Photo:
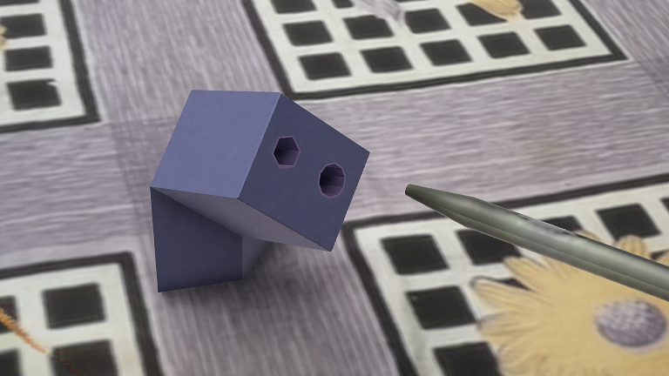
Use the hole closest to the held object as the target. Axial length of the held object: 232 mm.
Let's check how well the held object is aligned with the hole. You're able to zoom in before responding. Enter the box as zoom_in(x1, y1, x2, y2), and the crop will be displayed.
zoom_in(230, 10, 570, 350)
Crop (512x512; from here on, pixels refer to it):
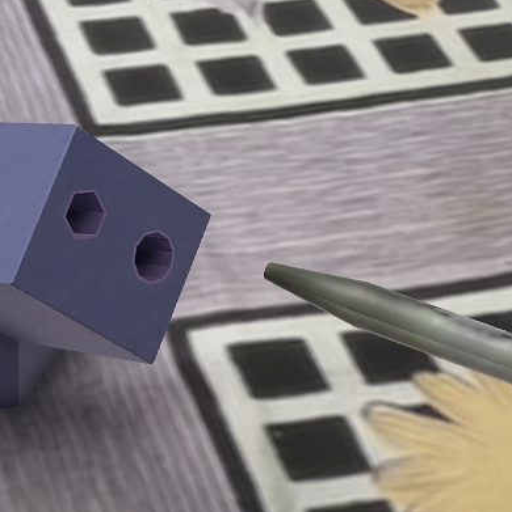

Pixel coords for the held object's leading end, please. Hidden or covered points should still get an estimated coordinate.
(267, 270)

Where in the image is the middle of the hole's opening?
(153, 257)

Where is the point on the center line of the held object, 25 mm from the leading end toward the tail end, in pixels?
(430, 331)

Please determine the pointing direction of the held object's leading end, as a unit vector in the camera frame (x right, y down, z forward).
[-0.83, -0.32, 0.45]

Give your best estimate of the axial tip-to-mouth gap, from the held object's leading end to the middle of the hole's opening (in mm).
27.1 mm

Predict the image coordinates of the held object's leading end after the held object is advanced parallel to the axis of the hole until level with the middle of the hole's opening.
(141, 256)

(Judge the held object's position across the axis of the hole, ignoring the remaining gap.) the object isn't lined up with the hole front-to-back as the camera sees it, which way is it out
forward, toward the camera

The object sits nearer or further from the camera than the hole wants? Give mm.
Nearer, 2.5 mm.

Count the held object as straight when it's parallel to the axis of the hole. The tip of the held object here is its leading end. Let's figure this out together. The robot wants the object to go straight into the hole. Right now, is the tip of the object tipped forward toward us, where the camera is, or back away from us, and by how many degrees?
Forward toward us, 21 degrees.

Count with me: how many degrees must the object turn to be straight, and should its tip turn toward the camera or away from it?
21 degrees, away from the camera.

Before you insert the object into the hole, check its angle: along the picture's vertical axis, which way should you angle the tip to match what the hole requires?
Down

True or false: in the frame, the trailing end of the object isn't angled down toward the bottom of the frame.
False
